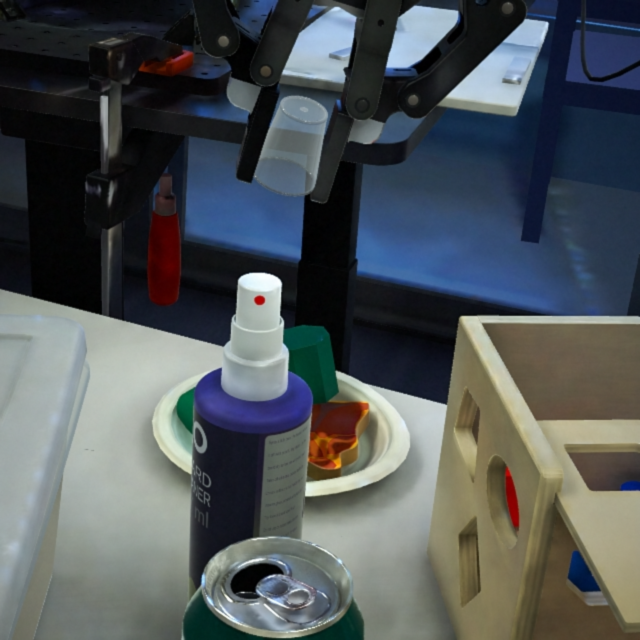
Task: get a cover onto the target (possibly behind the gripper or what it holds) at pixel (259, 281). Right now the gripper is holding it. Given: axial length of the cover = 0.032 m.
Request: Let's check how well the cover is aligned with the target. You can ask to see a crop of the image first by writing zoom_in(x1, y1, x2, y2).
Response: zoom_in(120, 50, 410, 340)
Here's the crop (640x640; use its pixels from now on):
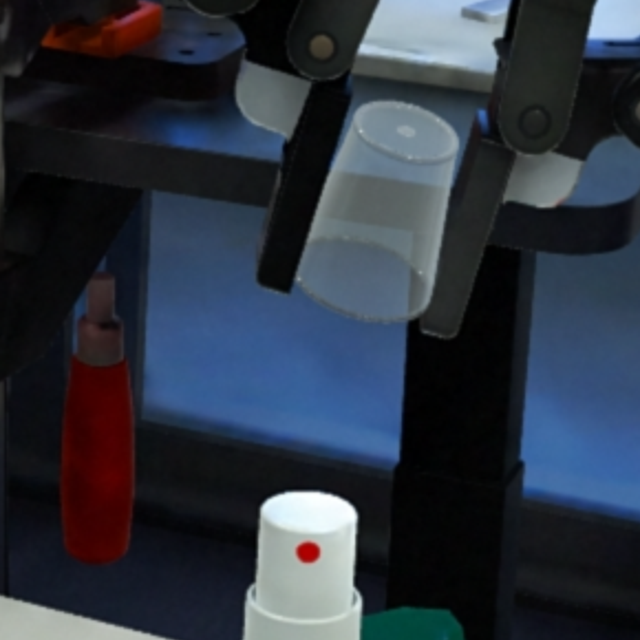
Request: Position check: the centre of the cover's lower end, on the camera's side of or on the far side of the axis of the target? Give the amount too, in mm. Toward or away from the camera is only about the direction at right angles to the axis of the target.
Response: Far side, 5 mm
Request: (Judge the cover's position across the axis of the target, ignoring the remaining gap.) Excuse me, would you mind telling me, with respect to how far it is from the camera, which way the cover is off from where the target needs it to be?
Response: Too far from the camera
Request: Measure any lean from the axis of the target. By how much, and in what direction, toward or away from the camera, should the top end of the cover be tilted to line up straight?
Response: 13° away from the camera
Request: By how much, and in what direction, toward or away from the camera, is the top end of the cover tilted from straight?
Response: 13° toward the camera
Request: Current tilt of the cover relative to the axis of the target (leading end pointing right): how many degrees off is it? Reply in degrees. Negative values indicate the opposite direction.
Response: -11
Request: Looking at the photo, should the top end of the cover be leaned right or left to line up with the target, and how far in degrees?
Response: Left, 11°
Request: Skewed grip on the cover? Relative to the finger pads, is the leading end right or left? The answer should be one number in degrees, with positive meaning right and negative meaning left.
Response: 2
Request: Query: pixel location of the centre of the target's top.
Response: (308, 509)
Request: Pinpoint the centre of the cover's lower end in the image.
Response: (361, 280)
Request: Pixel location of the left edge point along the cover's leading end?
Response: (290, 263)
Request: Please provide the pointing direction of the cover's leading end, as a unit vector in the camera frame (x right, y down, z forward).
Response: [-0.27, 0.75, 0.61]
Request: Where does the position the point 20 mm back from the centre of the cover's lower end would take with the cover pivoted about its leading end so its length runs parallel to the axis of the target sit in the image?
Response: (367, 172)
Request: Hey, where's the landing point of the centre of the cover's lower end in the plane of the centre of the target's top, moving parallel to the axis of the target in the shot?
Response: (347, 499)
